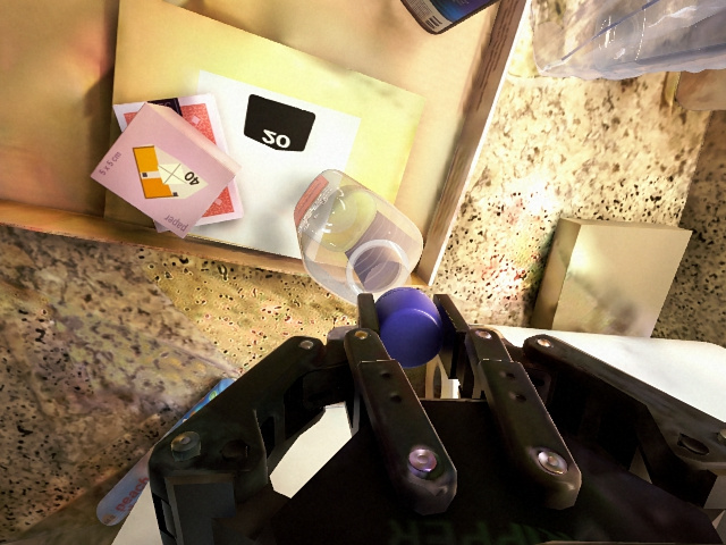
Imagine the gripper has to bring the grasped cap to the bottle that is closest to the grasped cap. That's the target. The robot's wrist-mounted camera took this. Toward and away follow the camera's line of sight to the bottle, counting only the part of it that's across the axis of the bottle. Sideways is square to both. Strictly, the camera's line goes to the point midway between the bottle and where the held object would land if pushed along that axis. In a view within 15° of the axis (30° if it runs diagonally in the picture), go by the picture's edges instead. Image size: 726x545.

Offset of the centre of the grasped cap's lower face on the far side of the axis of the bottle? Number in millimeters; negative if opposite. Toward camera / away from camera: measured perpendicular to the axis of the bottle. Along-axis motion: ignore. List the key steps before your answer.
Leading end at (402, 314), bottle at (388, 284)
Gap along the axis ≈ 8.4 mm
Pushed straight on, it lands at (397, 306)
Its miss has a component of 23.0 px farther from the camera
Scale that way ≈ 1.84 px/mm
Offset = 23.0 / 1.84 = 12.5 mm
Answer: +12.5
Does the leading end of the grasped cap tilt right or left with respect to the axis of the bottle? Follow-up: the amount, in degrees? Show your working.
Leading end at (402, 314)
20 mm back along its center line: (409, 338)
If it were straight, that would be at (418, 337)
The difference has a component of 7.7 px left
At about 2.45 px/mm, that's 7.7 / 2.45 = 3.1 mm
Its tail end leans asin(3.1 / 20) = 9° that way, so its leading end points right
Answer: 9° right
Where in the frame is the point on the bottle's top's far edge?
(400, 302)
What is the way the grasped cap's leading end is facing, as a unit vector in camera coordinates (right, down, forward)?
[-0.04, -0.38, 0.93]
